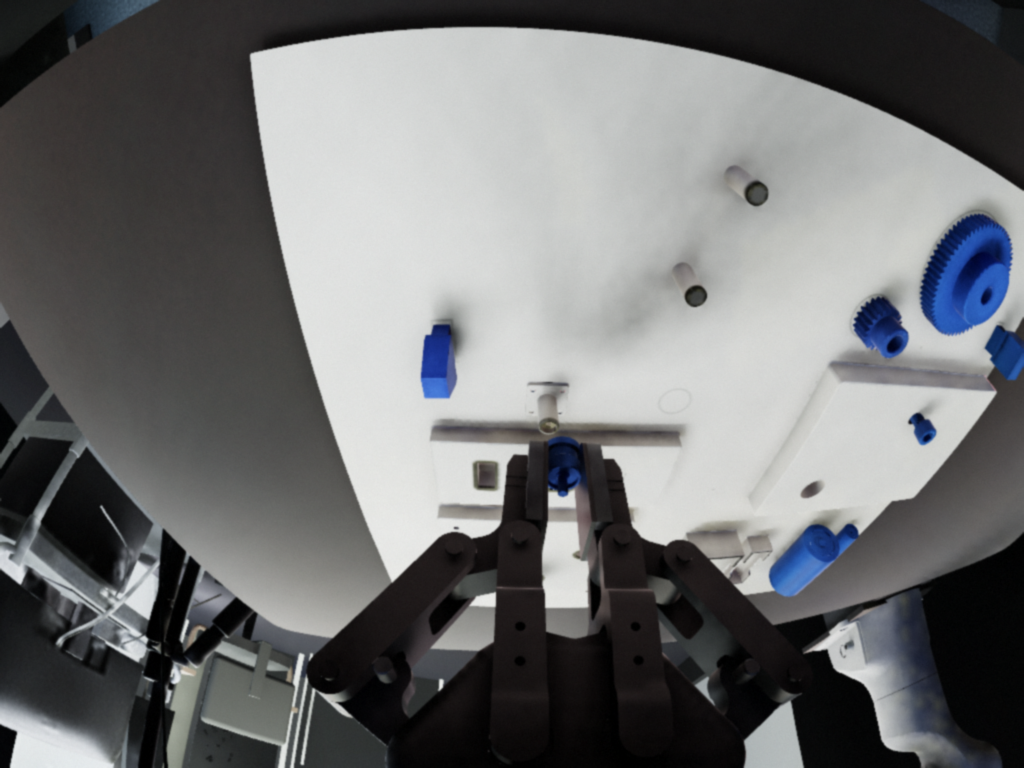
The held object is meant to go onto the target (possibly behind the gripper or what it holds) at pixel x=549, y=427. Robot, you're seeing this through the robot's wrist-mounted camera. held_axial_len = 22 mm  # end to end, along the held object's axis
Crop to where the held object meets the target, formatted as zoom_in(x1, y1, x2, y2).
zoom_in(480, 390, 640, 550)
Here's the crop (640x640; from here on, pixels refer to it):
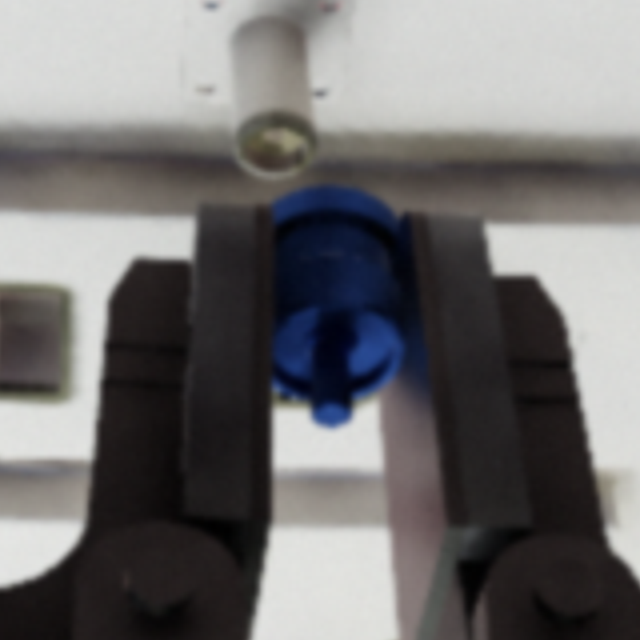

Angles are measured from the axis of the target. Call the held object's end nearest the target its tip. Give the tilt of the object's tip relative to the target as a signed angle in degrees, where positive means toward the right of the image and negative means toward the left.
+1.6°

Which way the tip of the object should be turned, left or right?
It should be turned to the left.

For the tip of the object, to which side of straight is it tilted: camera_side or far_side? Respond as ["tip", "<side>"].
["tip", "far_side"]

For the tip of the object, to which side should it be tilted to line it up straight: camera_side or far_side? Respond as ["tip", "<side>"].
["tip", "camera_side"]

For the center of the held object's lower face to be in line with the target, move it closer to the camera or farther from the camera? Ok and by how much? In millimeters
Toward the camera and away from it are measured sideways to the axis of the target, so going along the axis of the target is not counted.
Farther, 3.1 mm

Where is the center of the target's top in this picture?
(276, 151)

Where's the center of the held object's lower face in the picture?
(327, 235)

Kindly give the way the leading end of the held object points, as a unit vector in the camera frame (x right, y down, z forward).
[0.05, -0.59, 0.81]

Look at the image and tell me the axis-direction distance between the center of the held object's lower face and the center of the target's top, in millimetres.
14.0 mm

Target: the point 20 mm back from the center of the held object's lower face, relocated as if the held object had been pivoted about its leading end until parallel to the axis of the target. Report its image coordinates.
(340, 412)

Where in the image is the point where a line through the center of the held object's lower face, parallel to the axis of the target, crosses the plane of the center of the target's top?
(318, 126)

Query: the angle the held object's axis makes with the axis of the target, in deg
6.0°
